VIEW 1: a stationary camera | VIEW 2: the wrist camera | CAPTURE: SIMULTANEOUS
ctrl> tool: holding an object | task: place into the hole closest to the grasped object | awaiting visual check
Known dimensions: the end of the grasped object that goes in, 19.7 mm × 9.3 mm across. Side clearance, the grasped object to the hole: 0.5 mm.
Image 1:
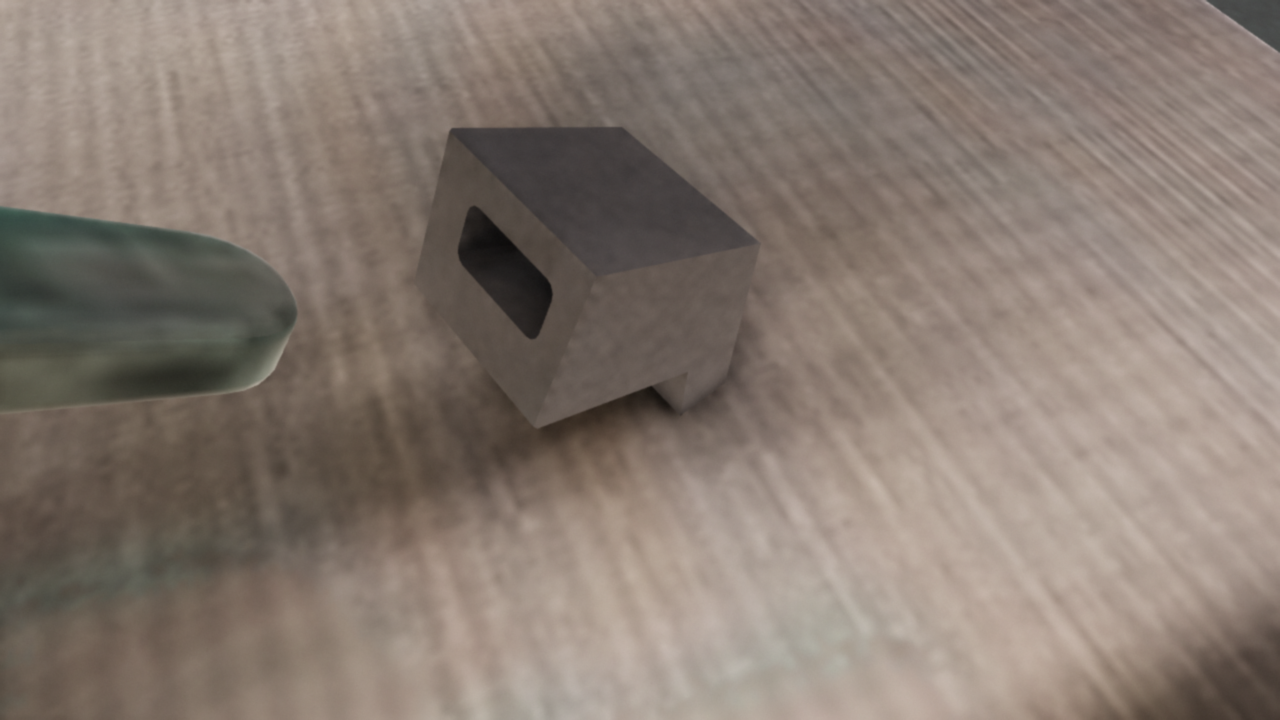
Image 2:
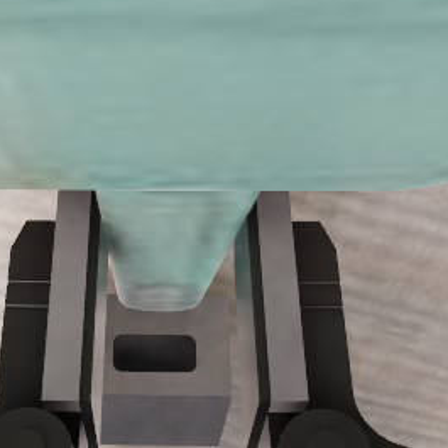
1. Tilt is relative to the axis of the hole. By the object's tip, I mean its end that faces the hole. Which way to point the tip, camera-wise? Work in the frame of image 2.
Toward the camera.
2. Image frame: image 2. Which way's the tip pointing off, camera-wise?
Away from the camera.
